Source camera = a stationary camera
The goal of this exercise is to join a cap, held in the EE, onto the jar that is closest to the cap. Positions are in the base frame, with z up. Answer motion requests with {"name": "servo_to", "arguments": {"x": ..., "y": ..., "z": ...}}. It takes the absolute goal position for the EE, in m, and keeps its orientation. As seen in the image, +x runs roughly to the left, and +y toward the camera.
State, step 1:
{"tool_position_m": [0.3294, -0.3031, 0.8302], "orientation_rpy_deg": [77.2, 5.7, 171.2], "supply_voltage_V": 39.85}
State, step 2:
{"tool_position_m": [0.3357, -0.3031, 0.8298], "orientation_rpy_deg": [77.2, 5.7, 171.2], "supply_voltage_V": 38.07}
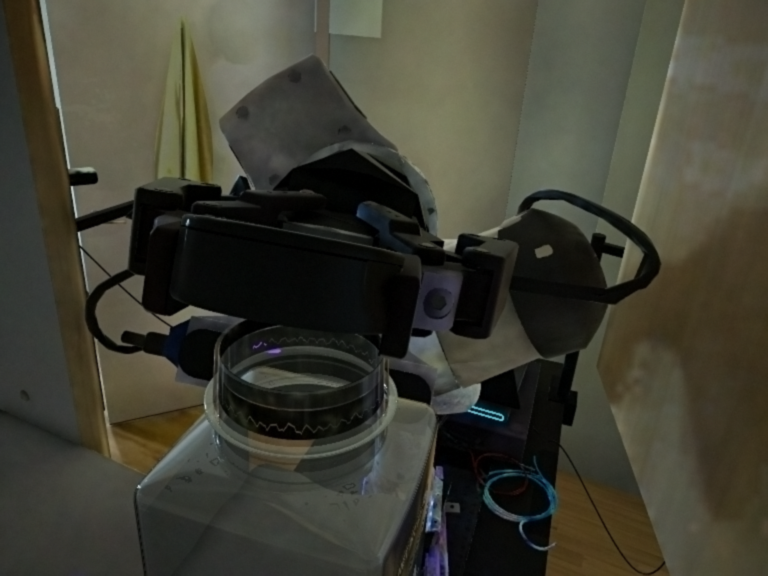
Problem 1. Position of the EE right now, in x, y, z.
[0.3357, -0.3031, 0.8298]

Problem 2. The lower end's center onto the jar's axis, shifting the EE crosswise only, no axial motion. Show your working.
Now at [0.3357, -0.3031, 0.8298]
Move by [-0.0041, -0.0141, 0.0000]
x: 0.3357 - 0.0041 = 0.3316
y: -0.3031 - 0.0141 = -0.3172
z: 0.8298 + 0.0000 = 0.8298
Final answer: {"name": "servo_to", "arguments": {"x": 0.3316, "y": -0.3172, "z": 0.8298}}

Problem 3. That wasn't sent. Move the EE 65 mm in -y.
{"name": "servo_to", "arguments": {"x": 0.3357, "y": -0.3681, "z": 0.8298}}

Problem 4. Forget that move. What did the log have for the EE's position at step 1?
[0.3294, -0.3031, 0.8302]
